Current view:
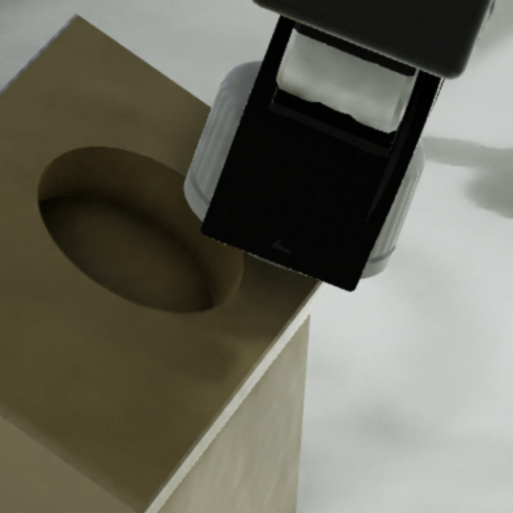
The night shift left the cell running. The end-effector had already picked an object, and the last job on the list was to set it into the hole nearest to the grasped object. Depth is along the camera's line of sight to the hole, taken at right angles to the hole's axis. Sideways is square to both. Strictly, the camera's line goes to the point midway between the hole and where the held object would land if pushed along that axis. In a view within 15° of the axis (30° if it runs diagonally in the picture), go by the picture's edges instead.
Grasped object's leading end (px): [287, 219]

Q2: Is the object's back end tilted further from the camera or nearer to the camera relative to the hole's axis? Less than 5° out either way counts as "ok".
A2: Further

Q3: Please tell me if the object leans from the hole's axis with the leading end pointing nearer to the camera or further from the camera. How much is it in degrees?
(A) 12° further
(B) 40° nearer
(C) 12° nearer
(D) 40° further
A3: C
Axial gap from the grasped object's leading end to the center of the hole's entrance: 8.6 mm
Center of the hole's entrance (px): [141, 228]
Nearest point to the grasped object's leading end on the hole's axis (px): [166, 185]

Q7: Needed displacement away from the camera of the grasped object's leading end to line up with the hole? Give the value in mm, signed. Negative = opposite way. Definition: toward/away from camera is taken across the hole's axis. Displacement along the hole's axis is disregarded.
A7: -7.0

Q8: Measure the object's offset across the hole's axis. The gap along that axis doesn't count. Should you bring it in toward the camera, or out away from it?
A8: In toward the camera
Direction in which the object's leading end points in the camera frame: [-0.31, 0.83, 0.46]
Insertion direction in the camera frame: [-0.39, 0.66, 0.64]
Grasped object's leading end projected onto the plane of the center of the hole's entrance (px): [261, 261]
